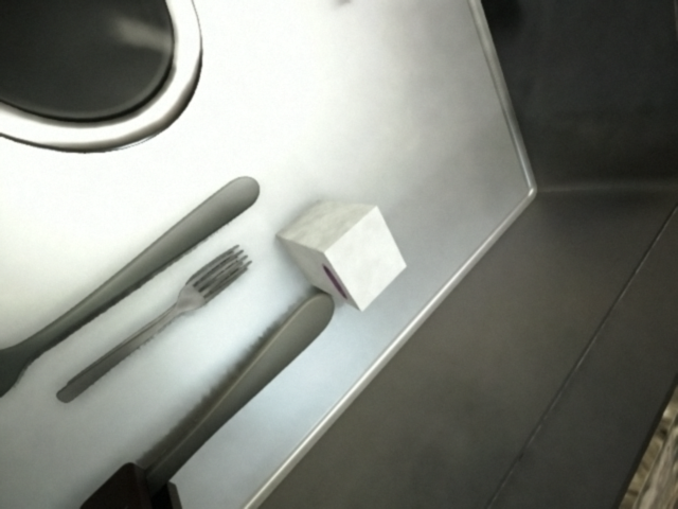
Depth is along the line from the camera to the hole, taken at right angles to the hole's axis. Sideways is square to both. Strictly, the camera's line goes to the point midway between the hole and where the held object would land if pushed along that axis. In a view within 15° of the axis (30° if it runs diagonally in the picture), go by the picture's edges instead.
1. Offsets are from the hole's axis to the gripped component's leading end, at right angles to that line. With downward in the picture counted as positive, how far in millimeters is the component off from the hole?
+4.5 mm
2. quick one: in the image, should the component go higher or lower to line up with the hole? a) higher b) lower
a
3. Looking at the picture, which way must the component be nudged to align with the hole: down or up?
Up
